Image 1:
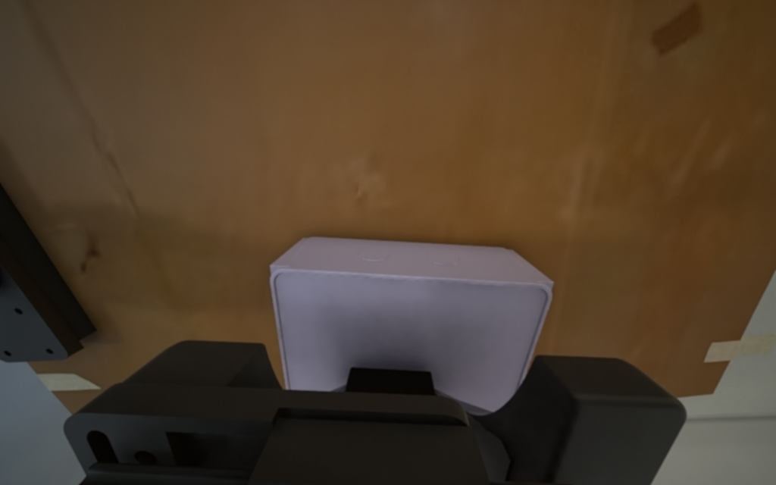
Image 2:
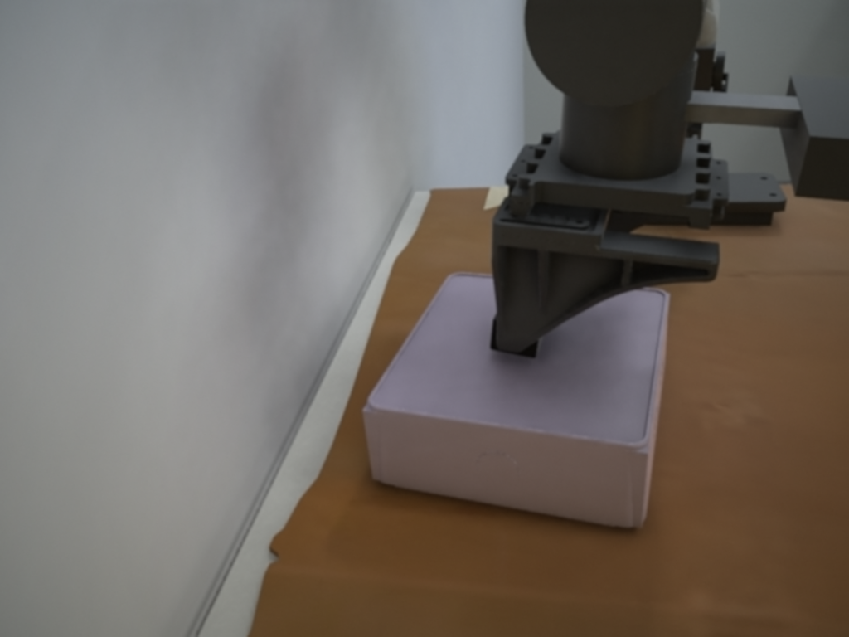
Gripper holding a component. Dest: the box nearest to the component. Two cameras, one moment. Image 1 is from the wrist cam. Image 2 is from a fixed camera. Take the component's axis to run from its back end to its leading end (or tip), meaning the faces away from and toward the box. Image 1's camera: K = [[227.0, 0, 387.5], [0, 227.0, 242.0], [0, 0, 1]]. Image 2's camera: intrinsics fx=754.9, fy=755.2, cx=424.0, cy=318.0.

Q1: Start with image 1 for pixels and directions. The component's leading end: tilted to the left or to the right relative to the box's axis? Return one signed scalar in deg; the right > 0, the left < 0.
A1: 0

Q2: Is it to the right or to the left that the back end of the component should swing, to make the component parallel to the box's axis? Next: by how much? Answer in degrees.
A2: 0 deg

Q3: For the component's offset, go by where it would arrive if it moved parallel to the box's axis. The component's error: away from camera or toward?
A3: Away from the camera.

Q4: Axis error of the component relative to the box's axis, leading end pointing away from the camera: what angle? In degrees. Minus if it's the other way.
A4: 7

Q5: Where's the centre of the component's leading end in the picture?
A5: (390, 385)

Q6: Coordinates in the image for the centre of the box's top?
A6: (401, 373)

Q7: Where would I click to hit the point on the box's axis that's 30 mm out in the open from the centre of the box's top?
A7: (402, 425)

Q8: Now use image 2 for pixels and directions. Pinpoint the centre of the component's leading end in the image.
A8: (521, 331)

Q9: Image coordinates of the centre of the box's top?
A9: (530, 344)

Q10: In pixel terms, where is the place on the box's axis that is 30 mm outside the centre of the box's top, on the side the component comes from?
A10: (529, 297)

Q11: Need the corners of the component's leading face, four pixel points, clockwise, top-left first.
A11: (508, 305), (551, 313), (535, 360), (488, 350)

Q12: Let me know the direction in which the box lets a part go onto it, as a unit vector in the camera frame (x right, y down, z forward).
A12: [0.08, 0.86, 0.50]

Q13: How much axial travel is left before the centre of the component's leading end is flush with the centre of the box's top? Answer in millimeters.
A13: 3.5 mm

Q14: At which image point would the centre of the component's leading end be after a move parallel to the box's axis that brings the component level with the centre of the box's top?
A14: (521, 336)

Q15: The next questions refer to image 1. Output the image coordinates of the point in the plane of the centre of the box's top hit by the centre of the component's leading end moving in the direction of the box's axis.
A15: (390, 380)

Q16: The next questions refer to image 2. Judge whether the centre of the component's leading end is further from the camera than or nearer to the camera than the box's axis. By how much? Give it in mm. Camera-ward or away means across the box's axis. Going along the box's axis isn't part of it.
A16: 8.1 mm further

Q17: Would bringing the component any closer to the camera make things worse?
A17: No
